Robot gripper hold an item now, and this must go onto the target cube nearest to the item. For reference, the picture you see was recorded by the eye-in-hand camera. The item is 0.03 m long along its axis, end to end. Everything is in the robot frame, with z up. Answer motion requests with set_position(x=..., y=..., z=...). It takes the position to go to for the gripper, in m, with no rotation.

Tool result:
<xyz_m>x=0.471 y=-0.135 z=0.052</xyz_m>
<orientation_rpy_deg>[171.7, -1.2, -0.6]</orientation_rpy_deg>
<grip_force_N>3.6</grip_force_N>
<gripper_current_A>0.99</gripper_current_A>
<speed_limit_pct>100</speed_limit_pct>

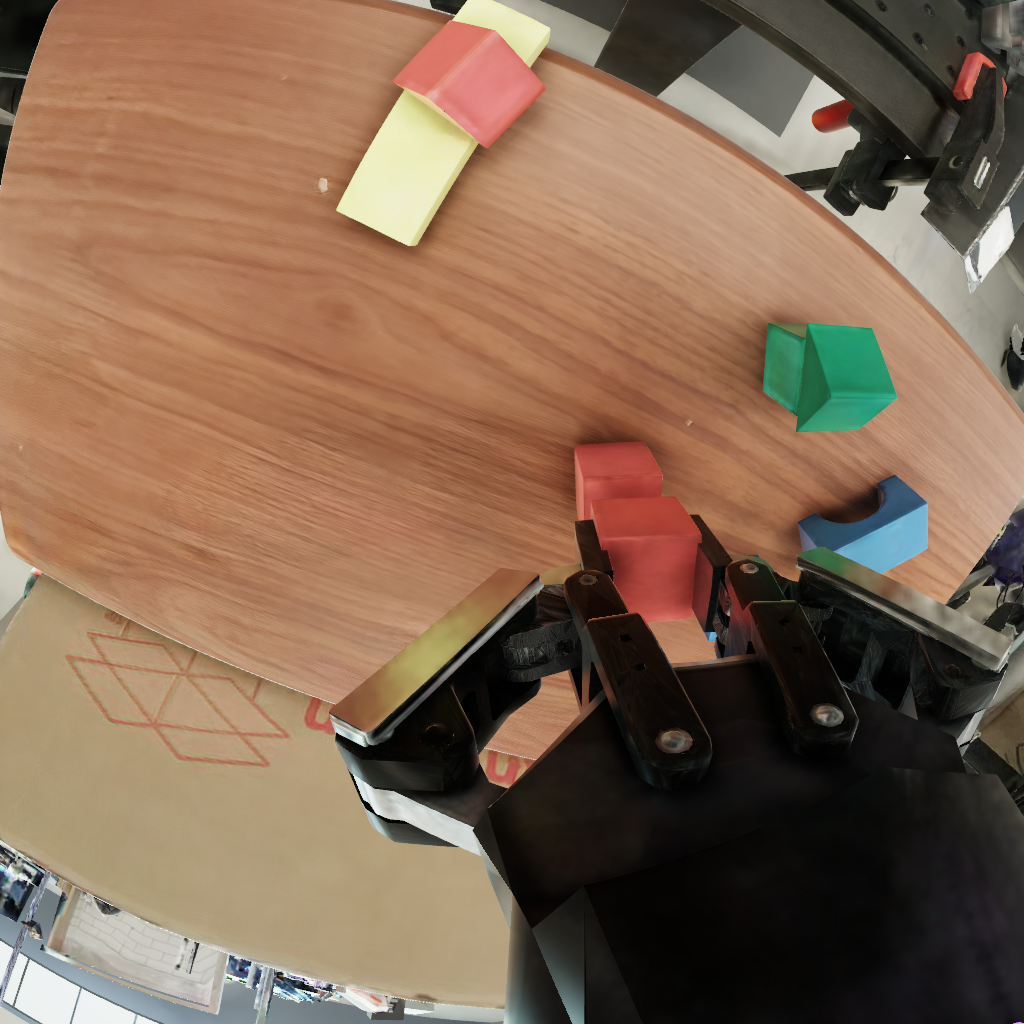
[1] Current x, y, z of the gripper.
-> x=0.471 y=-0.135 z=0.052
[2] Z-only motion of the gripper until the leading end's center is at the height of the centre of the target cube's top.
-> set_position(x=0.471, y=-0.135, z=0.036)
